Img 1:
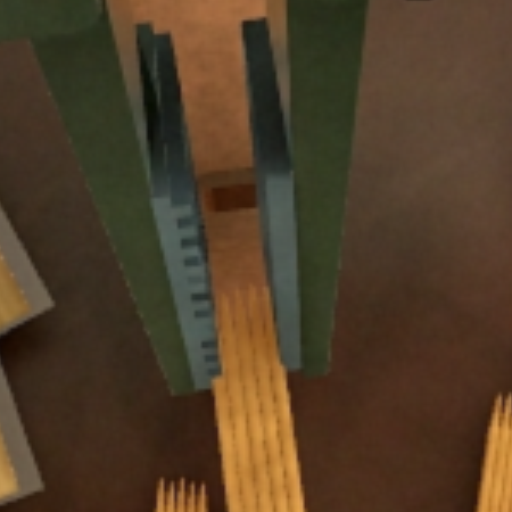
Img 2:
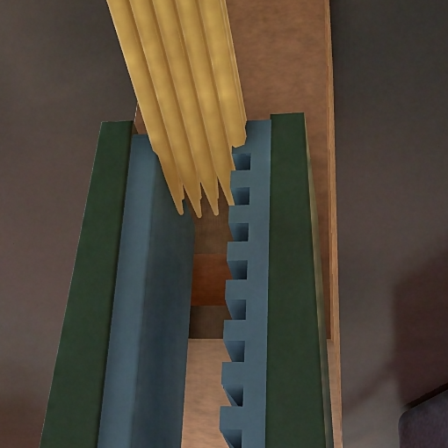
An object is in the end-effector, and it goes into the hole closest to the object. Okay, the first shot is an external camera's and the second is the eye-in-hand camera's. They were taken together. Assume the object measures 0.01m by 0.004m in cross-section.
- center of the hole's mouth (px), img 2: (202, 279)
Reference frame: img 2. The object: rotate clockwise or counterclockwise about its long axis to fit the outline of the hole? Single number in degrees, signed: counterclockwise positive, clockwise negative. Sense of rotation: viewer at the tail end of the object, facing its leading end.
-1
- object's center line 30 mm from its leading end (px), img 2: (171, 18)
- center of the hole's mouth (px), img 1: (252, 196)
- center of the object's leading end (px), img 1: (237, 289)
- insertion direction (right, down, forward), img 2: [0.18, 0.63, 0.76]
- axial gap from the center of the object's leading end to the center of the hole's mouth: 13.9 mm
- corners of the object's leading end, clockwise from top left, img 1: (205, 289), (267, 281), (268, 288), (207, 297)
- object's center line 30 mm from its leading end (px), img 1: (263, 494)
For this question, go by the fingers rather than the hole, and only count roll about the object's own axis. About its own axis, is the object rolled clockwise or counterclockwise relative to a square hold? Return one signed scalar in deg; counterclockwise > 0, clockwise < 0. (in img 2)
1
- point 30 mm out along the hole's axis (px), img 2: (160, 125)
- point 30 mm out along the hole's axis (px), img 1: (276, 391)
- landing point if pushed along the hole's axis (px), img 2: (231, 272)
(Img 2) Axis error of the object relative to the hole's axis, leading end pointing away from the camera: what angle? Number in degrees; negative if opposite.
0
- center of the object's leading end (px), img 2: (217, 209)
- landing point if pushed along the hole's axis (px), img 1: (226, 202)
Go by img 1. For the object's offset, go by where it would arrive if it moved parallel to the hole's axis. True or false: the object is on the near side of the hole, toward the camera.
False
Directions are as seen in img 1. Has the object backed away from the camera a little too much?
Yes
